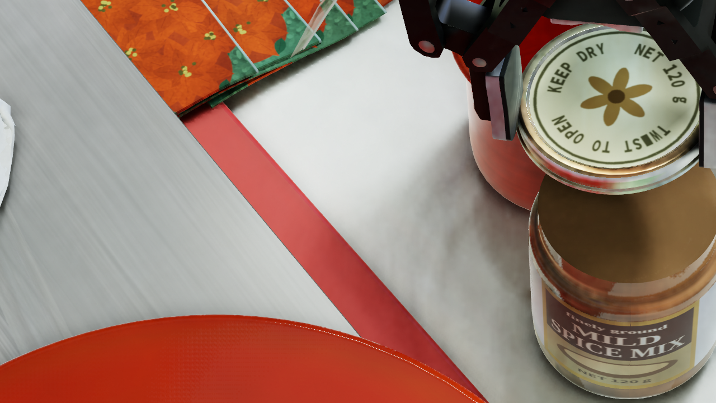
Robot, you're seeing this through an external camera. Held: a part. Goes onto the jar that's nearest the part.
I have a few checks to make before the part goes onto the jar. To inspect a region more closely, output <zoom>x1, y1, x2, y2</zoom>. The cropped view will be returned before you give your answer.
<zoom>346, 33, 716, 403</zoom>
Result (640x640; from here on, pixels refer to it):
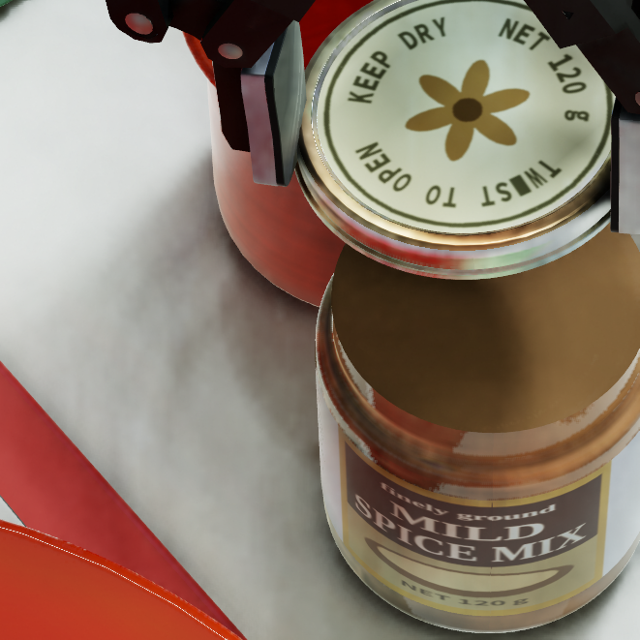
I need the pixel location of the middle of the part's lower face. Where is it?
(469, 133)
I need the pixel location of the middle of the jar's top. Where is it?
(490, 295)
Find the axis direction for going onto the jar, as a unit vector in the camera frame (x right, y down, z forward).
[0.09, 0.54, 0.84]
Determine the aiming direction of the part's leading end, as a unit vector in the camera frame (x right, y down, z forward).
[0.14, 0.56, 0.82]
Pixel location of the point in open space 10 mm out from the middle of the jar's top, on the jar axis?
(490, 270)
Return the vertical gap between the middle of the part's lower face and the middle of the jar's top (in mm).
31.0 mm
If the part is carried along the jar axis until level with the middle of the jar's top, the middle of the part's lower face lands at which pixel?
(468, 216)
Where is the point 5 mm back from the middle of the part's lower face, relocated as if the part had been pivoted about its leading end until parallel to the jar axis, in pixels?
(469, 119)
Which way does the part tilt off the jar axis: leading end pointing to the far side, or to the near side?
Near side
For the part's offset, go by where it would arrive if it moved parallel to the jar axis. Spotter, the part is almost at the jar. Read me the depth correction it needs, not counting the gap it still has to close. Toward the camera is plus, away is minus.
+20.0 mm
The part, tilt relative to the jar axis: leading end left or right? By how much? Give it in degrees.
Right, 3°
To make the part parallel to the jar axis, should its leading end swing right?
No
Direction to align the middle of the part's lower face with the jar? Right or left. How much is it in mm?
Right, 4.9 mm
